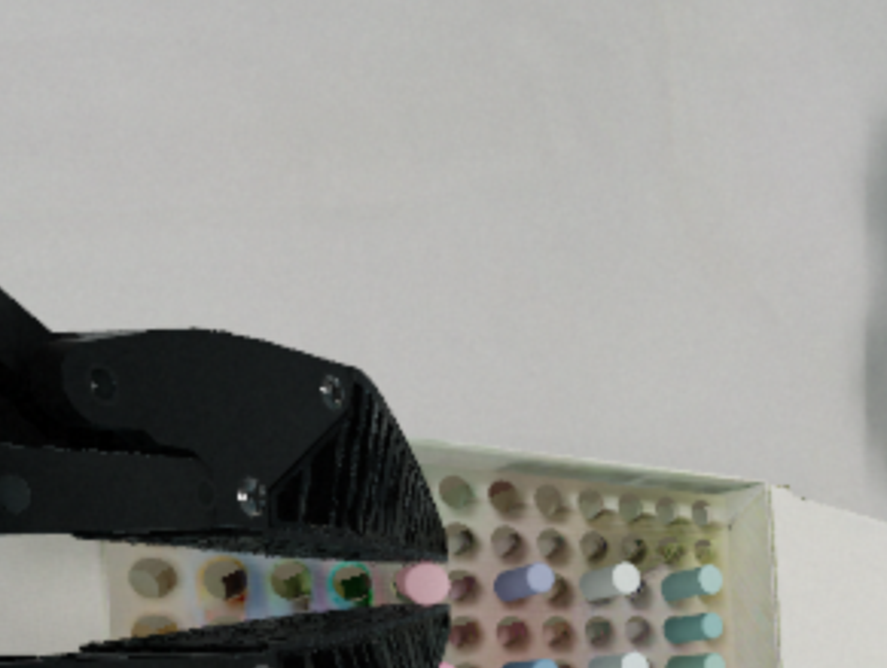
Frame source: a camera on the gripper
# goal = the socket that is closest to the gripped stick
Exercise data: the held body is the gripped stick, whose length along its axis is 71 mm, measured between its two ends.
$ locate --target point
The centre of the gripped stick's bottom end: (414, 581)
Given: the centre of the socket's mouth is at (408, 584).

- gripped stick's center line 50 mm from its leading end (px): (422, 583)
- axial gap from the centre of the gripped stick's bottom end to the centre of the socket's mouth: 4.8 mm
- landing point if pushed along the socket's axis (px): (407, 584)

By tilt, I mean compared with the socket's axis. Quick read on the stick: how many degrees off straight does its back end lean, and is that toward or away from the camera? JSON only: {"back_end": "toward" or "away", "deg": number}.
{"back_end": "toward", "deg": 21}
